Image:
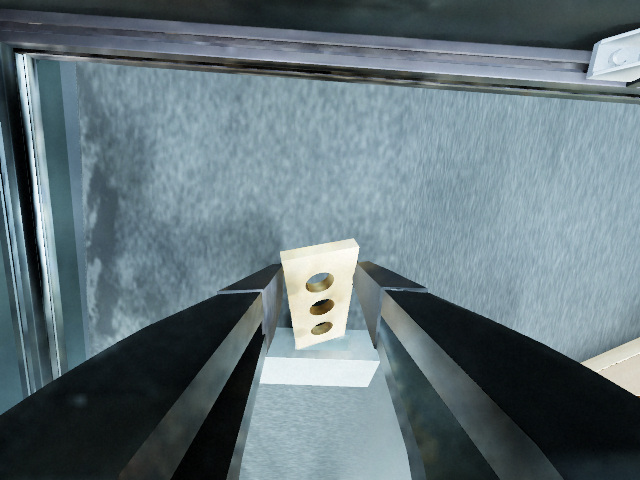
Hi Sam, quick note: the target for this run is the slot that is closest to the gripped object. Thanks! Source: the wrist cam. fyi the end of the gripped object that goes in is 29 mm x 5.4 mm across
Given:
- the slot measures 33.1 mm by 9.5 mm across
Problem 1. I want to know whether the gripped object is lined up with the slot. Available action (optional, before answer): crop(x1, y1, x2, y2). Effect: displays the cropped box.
crop(260, 200, 440, 380)
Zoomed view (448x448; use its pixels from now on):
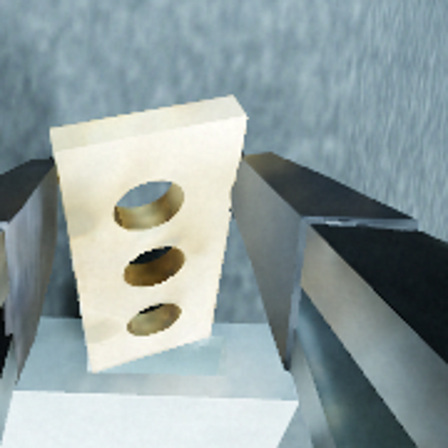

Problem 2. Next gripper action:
Tilt the gripped object's tail end 2° nearer to the camera, pivoting on its leading end. Roll it 19° clockwise, as seen from its tail end. Move the gripped object 2.0 mm to the right. Then slide it straight in.

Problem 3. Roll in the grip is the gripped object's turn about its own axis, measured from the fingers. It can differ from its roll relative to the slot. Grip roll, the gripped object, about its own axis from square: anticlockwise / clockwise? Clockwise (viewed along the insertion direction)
Anticlockwise
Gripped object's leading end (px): (149, 343)
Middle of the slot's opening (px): (157, 353)
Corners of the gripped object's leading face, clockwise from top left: (87, 350), (201, 316), (209, 337), (92, 373)
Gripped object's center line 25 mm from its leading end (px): (149, 285)
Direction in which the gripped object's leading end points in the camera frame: [0.00, 0.76, 0.65]
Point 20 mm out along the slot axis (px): (158, 313)
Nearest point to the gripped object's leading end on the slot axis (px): (157, 343)
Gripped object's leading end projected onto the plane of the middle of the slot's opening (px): (149, 353)
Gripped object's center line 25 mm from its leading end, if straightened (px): (149, 289)
